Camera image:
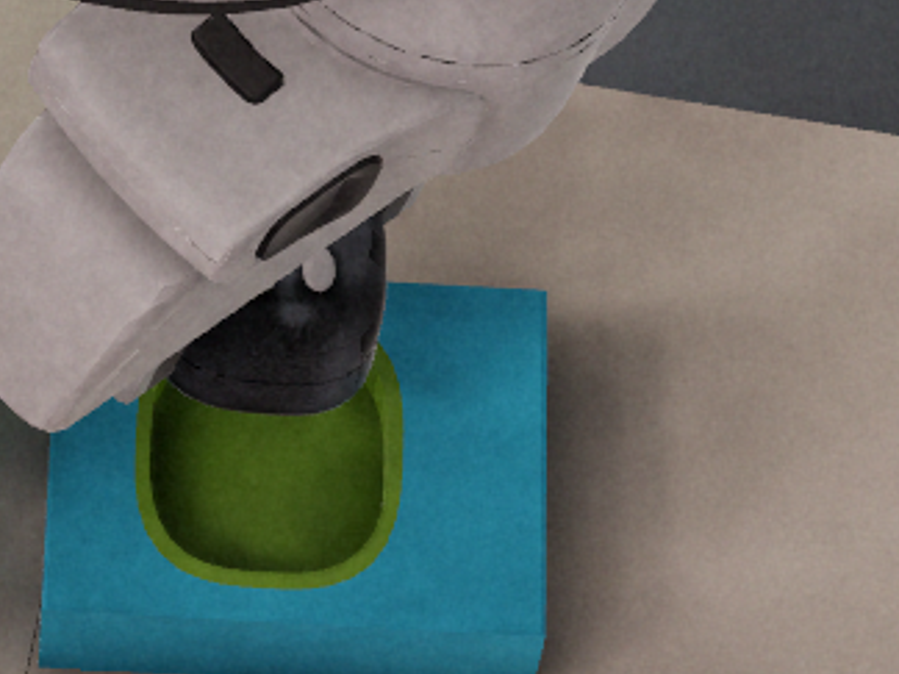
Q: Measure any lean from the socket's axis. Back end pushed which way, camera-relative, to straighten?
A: Toward the camera.
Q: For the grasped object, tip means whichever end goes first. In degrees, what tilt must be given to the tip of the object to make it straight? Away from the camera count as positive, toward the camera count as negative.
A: +10°
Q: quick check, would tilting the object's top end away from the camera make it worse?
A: yes
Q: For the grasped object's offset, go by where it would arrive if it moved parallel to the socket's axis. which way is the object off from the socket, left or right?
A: left
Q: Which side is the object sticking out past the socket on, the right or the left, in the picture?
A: left
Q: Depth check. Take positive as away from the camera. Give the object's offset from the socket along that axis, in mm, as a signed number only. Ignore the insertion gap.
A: +20.3
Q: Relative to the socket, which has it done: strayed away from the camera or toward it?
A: away
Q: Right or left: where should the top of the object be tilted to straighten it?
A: left
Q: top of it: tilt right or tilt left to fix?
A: left
